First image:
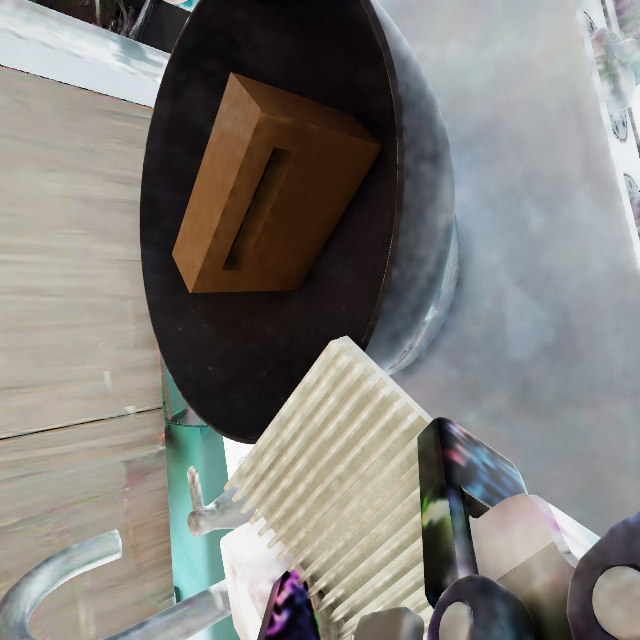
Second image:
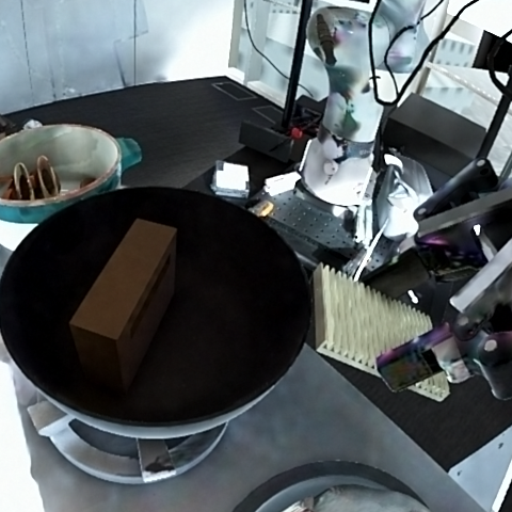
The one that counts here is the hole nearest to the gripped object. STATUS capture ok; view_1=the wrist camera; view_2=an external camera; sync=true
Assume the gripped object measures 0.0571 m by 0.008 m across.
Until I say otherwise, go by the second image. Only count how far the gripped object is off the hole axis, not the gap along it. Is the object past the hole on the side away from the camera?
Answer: No
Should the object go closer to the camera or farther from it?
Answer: Farther
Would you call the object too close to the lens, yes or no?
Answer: Yes
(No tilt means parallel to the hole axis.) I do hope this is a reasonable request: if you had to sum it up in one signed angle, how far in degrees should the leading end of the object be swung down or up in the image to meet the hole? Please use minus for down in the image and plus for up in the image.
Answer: -6°
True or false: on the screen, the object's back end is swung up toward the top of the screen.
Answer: False
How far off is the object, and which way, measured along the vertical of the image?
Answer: 20.4 mm toward the top
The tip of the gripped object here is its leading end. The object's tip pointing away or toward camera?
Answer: toward
